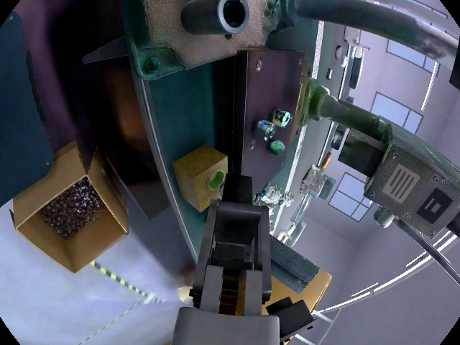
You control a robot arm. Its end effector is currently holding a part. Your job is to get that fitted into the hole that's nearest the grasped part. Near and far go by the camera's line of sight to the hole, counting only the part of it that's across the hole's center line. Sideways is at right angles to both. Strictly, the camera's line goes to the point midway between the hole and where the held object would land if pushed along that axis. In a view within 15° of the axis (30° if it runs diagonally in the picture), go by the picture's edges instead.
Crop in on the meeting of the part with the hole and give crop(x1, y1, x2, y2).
crop(150, 130, 250, 230)
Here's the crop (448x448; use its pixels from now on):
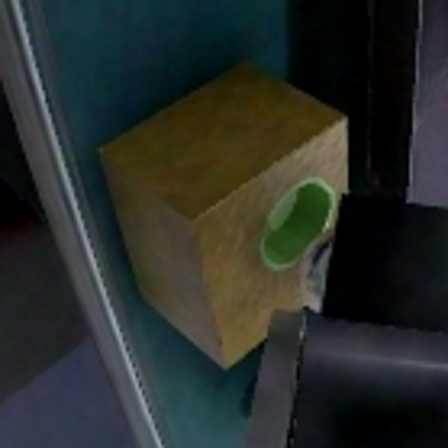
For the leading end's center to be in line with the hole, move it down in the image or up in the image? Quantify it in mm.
up, 3.6 mm
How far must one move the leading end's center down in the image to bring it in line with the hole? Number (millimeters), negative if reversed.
-3.6
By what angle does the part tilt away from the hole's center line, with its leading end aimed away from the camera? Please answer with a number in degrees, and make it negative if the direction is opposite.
-4
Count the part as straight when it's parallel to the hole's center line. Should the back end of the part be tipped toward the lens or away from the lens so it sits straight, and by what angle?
Toward the lens, 4°
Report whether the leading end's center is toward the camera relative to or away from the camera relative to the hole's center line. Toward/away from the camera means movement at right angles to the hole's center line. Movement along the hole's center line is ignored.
toward
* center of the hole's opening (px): (298, 224)
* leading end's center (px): (314, 255)
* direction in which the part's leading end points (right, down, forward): [-0.78, -0.45, 0.44]
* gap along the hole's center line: 10.2 mm
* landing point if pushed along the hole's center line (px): (281, 232)
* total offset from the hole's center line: 5.4 mm
